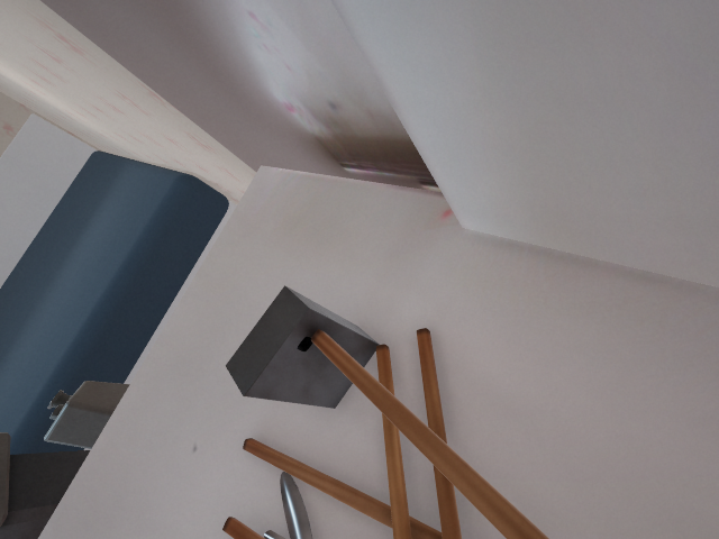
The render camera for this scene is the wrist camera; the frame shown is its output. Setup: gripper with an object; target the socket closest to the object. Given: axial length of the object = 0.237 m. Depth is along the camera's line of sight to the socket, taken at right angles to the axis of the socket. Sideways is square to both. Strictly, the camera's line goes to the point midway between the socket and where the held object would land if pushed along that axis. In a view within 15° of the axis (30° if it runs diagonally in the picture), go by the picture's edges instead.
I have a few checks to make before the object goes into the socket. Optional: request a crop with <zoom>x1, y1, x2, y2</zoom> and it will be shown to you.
<zoom>250, 270, 370, 390</zoom>
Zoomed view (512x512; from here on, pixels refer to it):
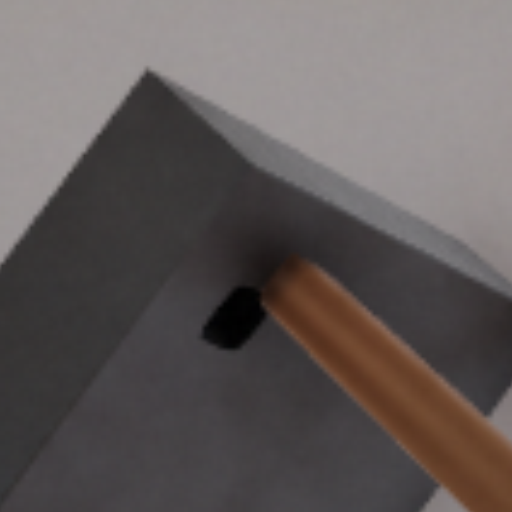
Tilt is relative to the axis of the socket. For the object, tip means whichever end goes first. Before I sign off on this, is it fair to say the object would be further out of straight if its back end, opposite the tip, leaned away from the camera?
No
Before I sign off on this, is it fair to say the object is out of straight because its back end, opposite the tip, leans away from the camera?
No
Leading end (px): (288, 283)
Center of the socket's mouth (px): (237, 318)
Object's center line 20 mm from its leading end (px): (384, 374)
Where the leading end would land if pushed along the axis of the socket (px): (283, 278)
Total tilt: 4°
